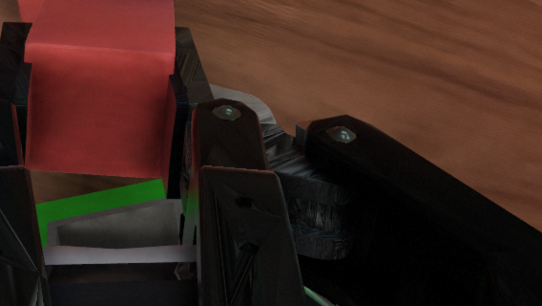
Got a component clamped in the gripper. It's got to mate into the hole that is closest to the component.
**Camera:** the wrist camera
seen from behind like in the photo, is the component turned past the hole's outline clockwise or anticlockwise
clockwise
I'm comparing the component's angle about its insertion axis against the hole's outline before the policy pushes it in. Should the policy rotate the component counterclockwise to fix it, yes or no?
Yes.
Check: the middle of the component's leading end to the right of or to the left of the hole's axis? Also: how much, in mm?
Right, 0.2 mm
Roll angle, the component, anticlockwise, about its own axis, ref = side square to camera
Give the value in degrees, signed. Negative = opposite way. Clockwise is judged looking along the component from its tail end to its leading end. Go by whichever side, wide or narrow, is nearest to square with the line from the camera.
-3
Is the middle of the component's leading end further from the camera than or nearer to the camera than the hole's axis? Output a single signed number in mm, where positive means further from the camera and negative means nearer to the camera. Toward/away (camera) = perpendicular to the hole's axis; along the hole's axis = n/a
1.6
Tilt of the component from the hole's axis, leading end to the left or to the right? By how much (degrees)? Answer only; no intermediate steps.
Left, 13°
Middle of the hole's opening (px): (119, 254)
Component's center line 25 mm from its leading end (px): (104, 32)
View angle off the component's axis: 59°
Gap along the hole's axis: 30.8 mm
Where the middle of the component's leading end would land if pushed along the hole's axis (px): (119, 250)
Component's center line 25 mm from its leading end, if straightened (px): (77, 33)
